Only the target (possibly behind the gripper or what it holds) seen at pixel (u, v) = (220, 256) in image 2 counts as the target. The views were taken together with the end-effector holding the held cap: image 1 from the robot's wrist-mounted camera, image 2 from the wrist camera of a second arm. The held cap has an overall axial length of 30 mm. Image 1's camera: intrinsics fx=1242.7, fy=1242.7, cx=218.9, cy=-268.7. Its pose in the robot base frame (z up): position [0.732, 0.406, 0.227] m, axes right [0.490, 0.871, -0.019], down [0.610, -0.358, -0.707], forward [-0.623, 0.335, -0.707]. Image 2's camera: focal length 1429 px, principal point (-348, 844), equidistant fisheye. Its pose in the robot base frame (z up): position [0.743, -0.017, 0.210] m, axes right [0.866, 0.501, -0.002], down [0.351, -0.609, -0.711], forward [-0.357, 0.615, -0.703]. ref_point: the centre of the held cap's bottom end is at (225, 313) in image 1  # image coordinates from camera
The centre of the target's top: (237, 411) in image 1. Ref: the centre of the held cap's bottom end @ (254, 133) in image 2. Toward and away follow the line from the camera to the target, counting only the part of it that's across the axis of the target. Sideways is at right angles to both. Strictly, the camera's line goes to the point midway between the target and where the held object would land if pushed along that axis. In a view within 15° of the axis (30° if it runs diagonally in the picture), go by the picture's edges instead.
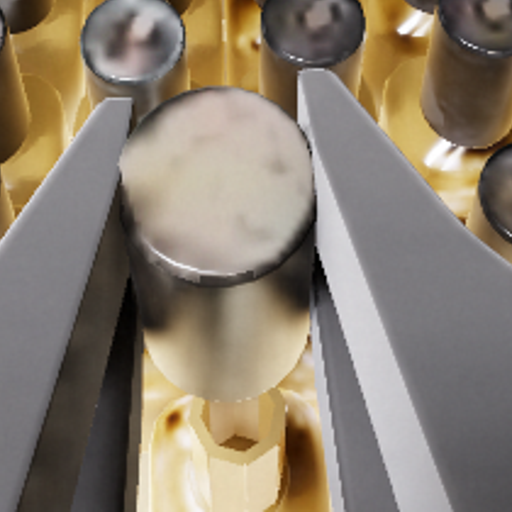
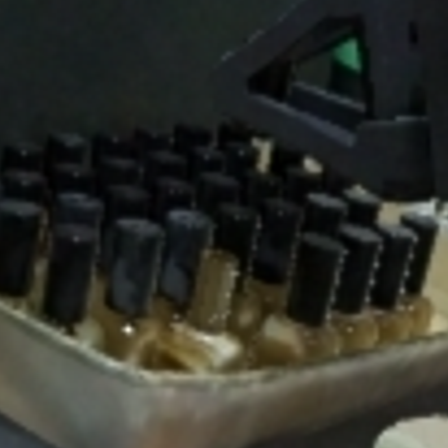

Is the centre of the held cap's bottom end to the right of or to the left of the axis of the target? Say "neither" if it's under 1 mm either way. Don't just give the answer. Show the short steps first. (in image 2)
Leading end at (254, 133), target at (220, 256)
Gap along the axis ≈ 43.7 mm
Pushed straight on, it lands at (229, 262)
Its miss has a component of 10.0 px to the right
Scale that way ≈ 3.17 px/mm
Offset = 10.0 / 3.17 = 3.2 mm
So: Right

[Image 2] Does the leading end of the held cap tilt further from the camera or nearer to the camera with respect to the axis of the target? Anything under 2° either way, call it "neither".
neither

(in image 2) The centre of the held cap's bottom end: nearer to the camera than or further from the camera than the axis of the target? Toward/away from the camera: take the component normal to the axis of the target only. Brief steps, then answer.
Image 2: leading end at (254, 133), target at (220, 256)
Image 1: leading end at (225, 313), target at (237, 411)
Let g be the gap along the axis, d the offset away from image 2's camera, and s the offset to the right in image 2
s ≈ 3.2 mm
In image 2 it looks 40.5 mm out along the axis: 0.95 g + 0.31 d = 40.5
In image 1 it looks -0.8 mm across the axis (right is positive): 0.82 d + 0.57 s = -0.8
Solving: g = 43.7 mm, d = -3.2 mm
So: Nearer

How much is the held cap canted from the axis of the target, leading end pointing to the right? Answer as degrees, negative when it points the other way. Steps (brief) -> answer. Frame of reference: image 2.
Leading end at (254, 133)
10 mm back along its center line: (260, 103)
If it were straight, that would be at (259, 103)
The difference has a component of 0.5 px to the right
At about 3.35 px/mm, that's 0.5 / 3.35 = 0.1 mm
Its tail end leans asin(0.1 / 10) = 1° that way, so its leading end points to the left
So: -1
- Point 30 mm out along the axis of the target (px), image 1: (235, 318)
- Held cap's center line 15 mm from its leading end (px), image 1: (221, 250)
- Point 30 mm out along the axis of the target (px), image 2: (236, 169)
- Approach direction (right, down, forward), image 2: [0.00, 0.71, 0.70]
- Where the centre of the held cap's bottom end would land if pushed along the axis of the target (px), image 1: (231, 452)
